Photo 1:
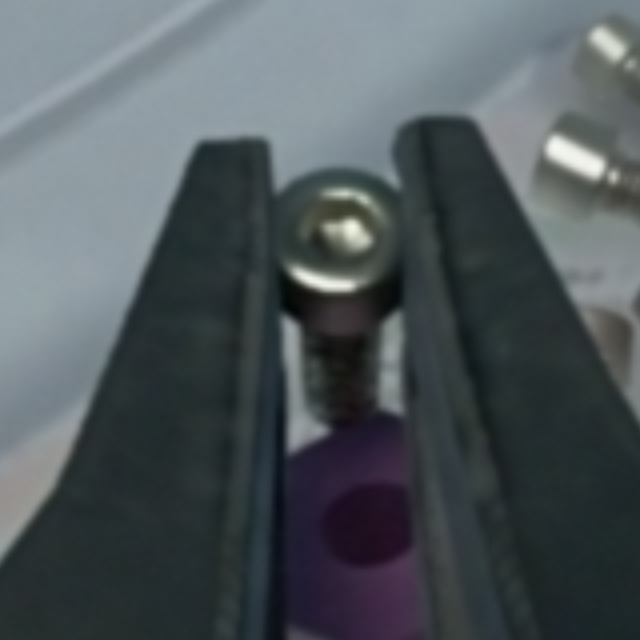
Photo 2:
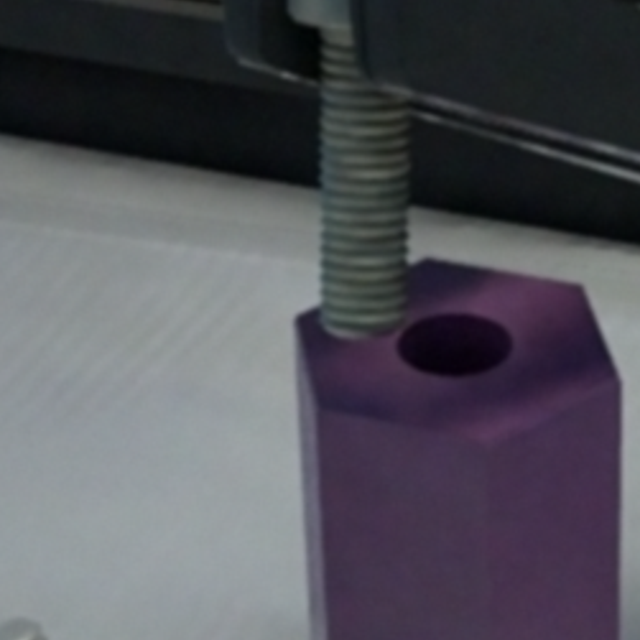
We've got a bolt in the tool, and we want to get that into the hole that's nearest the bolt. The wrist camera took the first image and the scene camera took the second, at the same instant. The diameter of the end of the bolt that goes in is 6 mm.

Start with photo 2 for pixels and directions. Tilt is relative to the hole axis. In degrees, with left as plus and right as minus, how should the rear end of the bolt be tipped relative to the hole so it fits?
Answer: +2°
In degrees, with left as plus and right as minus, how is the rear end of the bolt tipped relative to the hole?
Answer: -2°
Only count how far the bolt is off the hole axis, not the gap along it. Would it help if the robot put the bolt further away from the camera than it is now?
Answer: Yes
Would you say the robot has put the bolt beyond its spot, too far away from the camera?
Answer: No
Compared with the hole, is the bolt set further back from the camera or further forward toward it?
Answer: Further forward
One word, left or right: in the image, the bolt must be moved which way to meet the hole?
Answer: right
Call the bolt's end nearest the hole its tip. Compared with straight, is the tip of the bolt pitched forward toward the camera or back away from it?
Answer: The tip is pitched forward toward the camera.
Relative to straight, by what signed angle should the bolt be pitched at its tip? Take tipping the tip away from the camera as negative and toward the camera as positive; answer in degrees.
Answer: -19°
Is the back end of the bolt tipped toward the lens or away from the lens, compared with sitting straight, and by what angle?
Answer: Away from the lens, 19°
